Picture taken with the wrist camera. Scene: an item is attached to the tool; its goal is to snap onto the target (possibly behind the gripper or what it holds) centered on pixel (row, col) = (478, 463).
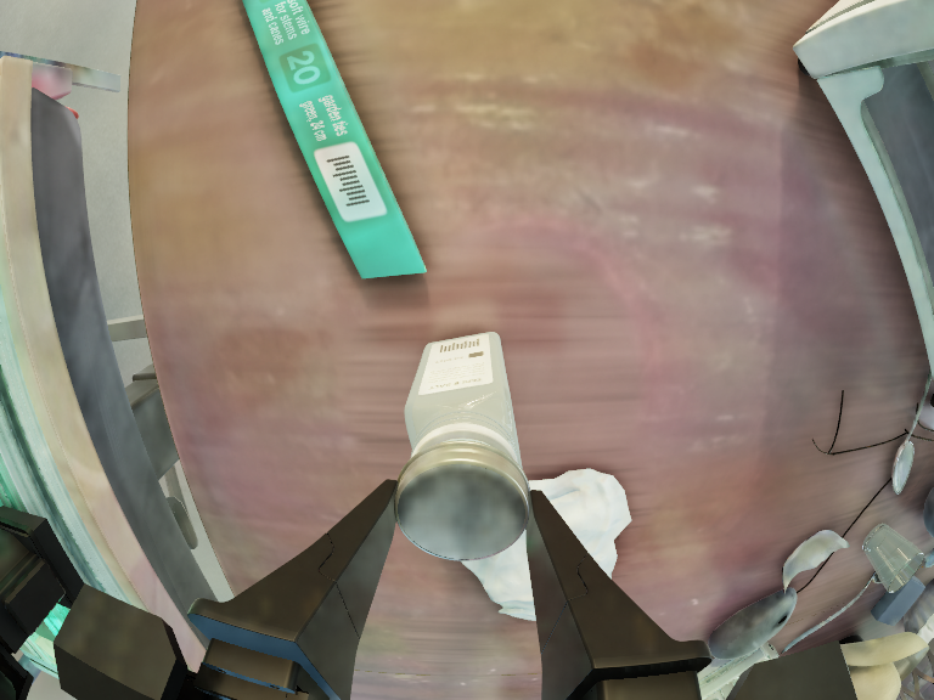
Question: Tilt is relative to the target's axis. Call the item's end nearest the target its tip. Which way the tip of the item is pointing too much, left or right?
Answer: It points too much to the right.
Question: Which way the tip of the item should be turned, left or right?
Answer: It should be turned to the left.
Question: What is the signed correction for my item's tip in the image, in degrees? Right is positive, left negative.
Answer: -2°
